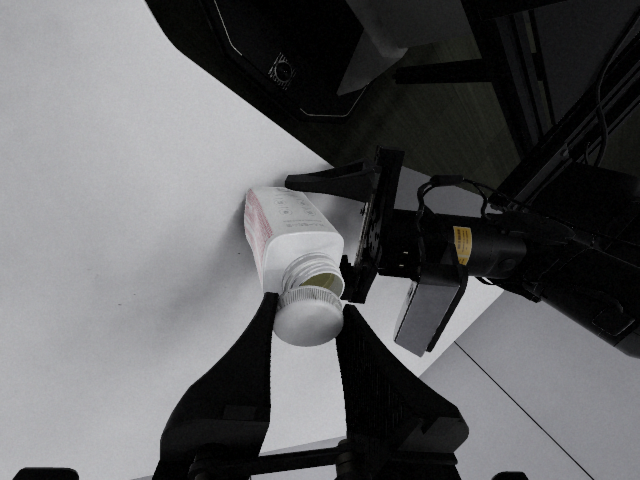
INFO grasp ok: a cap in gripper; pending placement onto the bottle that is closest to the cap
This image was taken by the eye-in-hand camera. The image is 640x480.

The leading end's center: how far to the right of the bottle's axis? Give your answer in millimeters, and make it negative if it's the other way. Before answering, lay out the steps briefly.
Leading end at [307, 310], bottle at [319, 294]
Gap along the axis ≈ 8.6 mm
Pushed straight on, it lands at [302, 299]
Its miss has a component of 17.3 px to the left
Scale that way ≈ 1.65 px/mm
Offset = 17.3 / 1.65 = 10.5 mm
=> -10.5
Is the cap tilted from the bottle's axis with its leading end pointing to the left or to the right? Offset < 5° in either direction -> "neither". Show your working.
Leading end at [307, 310]
10 mm back along its center line: [307, 324]
If it were straight, that would be at [314, 323]
The difference has a component of 6.0 px to the left
At about 1.87 px/mm, that's 6.0 / 1.87 = 3.2 mm
Its back end leans asin(3.2 / 10) = 19° that way, so its leading end points to the right
=> right
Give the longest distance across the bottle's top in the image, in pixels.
57 px
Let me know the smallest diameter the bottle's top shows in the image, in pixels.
38 px
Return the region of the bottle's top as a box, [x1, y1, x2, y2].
[292, 271, 344, 315]
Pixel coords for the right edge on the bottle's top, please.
[344, 280]
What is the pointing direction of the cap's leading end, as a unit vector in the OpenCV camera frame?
[-0.06, -0.55, 0.83]
